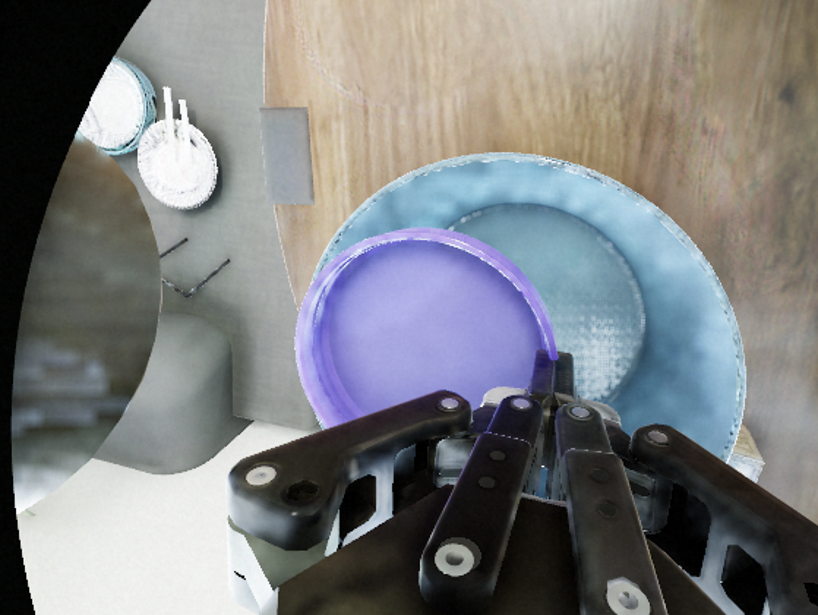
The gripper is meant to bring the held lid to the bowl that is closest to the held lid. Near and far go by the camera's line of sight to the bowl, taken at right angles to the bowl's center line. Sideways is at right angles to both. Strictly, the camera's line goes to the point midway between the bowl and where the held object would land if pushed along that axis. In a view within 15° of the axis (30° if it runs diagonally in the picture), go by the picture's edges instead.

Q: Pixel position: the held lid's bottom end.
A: (432, 347)
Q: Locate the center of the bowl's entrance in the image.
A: (503, 379)
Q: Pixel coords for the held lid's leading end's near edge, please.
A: (481, 240)
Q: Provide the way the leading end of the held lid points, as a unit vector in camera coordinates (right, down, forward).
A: [0.21, -0.21, 0.96]
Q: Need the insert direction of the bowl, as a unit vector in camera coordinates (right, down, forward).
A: [0.21, -0.21, 0.96]
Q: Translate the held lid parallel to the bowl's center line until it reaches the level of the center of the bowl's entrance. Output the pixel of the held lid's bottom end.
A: (441, 334)
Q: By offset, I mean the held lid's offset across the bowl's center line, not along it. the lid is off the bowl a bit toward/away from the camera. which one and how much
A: toward, 4.9 mm
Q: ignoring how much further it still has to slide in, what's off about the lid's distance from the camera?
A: it's too close
